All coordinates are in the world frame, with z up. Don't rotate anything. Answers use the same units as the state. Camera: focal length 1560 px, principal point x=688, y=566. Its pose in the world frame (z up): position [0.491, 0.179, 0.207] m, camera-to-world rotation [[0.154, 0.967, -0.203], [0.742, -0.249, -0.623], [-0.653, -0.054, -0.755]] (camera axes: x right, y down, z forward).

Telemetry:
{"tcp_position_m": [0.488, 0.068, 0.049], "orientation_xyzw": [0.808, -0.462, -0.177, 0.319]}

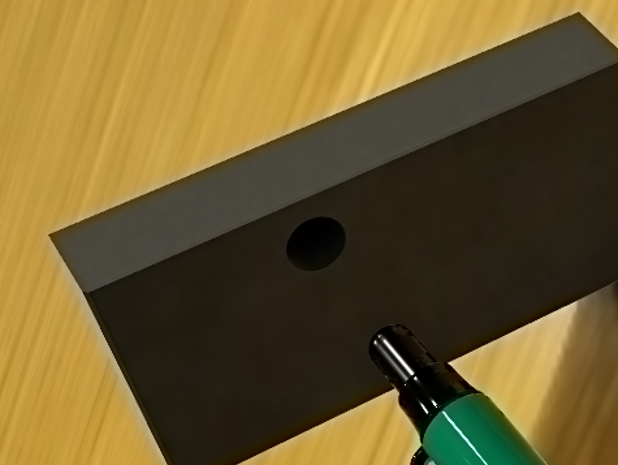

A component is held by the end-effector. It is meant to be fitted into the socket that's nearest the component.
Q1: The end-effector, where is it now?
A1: [0.488, 0.068, 0.049]
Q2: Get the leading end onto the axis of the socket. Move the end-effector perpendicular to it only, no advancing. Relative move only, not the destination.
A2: [0.002, -0.002, -0.005]
